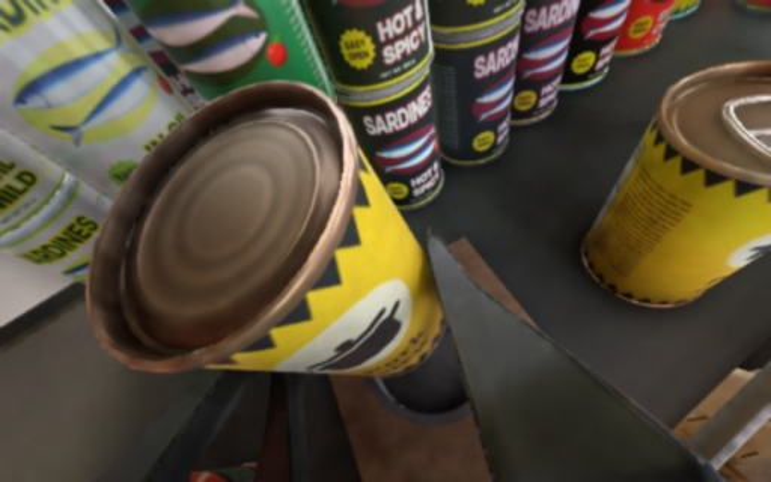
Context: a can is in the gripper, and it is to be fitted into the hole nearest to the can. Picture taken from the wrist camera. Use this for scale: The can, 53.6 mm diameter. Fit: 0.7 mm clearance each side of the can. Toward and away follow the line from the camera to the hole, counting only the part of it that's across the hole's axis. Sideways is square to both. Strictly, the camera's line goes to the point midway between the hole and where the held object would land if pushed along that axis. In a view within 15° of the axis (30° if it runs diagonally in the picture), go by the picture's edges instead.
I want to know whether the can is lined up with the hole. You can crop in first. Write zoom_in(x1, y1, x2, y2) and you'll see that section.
zoom_in(100, 0, 580, 480)
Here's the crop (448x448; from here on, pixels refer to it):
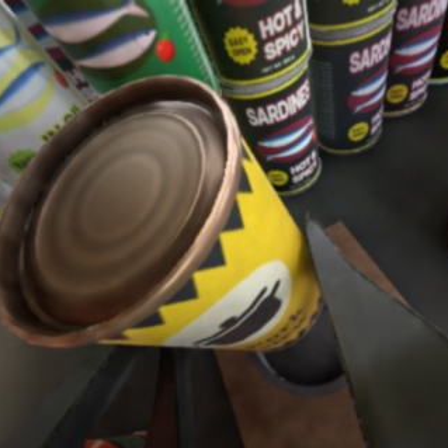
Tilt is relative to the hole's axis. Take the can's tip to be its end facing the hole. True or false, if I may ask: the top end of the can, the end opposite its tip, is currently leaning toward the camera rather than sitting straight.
True
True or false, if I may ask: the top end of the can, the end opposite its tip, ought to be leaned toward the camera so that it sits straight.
False
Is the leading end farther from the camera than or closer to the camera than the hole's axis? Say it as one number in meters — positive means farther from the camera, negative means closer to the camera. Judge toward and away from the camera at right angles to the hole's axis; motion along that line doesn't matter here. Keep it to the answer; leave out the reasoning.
0.0157
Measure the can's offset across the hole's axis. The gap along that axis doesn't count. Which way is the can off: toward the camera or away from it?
Away from the camera, 15.7 mm.
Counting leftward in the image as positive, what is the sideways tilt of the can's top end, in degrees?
8.7°
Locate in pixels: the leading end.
[264, 286]
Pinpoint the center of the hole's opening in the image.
[305, 320]
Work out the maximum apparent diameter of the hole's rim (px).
119 px
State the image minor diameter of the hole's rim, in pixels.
114 px
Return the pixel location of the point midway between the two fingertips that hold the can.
[238, 258]
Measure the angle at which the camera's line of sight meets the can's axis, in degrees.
23.5°
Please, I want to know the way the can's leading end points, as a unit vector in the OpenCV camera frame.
[0.33, 0.40, 0.85]
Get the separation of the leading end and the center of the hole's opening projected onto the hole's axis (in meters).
0.0232 m
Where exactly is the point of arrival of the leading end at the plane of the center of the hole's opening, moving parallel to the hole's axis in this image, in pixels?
[275, 302]
